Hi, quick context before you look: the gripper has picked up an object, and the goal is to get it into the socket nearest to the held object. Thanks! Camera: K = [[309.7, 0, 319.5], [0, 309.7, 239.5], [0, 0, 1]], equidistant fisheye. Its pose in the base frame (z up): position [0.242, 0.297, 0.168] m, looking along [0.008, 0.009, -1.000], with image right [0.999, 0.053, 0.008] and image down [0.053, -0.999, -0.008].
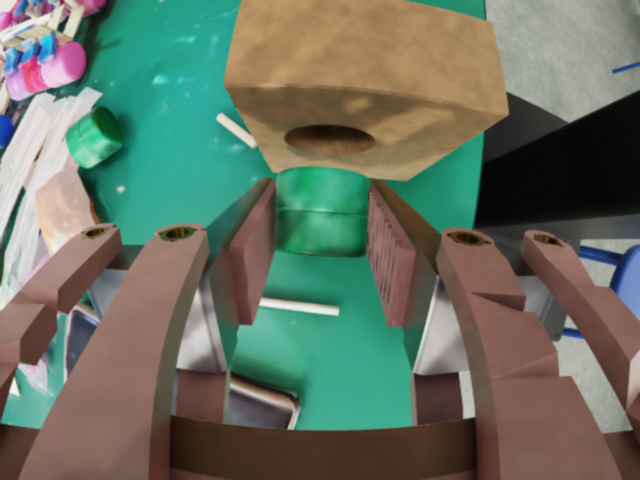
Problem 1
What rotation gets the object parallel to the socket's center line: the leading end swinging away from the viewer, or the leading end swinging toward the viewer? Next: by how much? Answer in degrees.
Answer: 1.1° away
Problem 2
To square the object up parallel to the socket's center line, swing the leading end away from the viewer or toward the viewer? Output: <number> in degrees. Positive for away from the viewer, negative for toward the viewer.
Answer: +1.1
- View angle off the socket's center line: 71.2°
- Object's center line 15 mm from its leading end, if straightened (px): x=321, y=219
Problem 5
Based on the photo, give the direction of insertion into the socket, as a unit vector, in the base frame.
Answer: [0.00, 1.00, 0.00]
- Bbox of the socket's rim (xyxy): [283, 124, 376, 154]
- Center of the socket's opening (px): x=329, y=141
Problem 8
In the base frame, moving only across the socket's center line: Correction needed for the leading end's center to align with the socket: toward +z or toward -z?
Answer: -z
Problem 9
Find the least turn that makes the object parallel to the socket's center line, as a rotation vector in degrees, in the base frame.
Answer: [-1, 0, 1]
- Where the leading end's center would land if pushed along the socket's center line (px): x=325, y=136
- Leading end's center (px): x=323, y=176
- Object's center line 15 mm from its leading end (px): x=320, y=219
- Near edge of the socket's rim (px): x=331, y=124
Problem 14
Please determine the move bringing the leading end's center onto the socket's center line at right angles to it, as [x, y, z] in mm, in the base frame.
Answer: [1.6, 0.0, -5.6]
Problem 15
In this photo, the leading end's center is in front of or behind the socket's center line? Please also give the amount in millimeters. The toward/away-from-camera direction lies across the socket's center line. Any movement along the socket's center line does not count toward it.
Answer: 6 mm in front
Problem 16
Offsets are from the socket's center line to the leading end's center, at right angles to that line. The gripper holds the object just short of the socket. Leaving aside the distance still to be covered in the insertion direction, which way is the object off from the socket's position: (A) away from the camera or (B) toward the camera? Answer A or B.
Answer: B
